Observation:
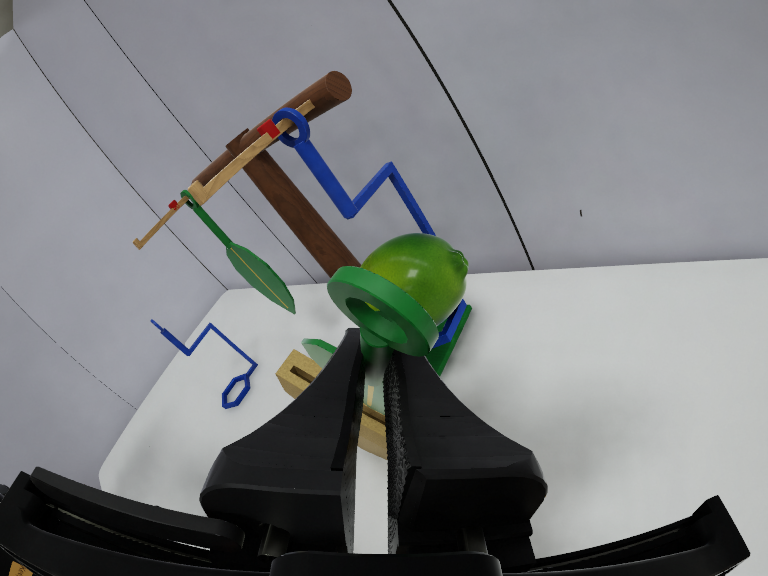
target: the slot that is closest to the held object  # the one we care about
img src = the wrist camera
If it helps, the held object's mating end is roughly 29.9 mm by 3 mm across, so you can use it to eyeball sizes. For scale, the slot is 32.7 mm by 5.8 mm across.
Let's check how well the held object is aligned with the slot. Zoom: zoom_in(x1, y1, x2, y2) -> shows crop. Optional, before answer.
zoom_in(300, 290, 500, 490)
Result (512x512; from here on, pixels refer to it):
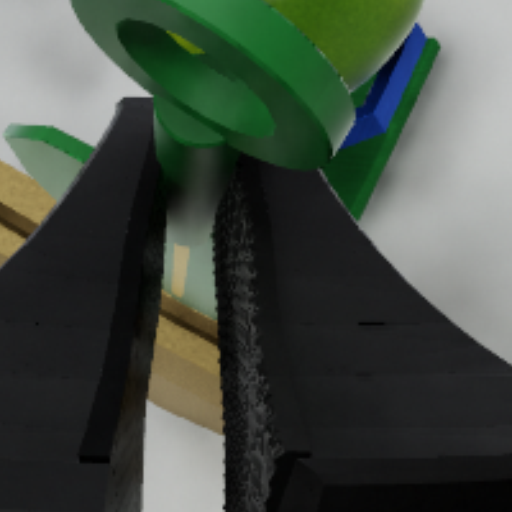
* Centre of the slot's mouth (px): (178, 314)
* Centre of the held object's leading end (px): (180, 295)
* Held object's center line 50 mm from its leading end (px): (182, 271)
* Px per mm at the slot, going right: 3.8
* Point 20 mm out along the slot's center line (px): (179, 290)
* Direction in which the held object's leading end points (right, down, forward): [-0.05, 0.40, 0.91]
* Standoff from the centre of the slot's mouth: 8.3 mm
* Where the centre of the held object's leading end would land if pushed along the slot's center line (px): (179, 305)
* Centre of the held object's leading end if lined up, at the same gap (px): (178, 304)
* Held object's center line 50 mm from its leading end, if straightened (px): (182, 222)
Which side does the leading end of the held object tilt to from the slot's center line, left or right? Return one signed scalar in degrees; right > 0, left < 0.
-1
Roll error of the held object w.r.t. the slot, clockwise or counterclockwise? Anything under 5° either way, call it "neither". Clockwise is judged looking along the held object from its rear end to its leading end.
neither
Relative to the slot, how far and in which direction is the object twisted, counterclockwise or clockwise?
It's twisted 4° clockwise.
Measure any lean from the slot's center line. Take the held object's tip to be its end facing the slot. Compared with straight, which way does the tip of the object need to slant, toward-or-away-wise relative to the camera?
Toward the camera
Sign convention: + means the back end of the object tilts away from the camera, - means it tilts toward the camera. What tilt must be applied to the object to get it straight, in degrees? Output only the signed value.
+12
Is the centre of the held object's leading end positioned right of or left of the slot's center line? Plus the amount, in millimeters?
Right, 0.2 mm
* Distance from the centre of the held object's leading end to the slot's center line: 2.5 mm
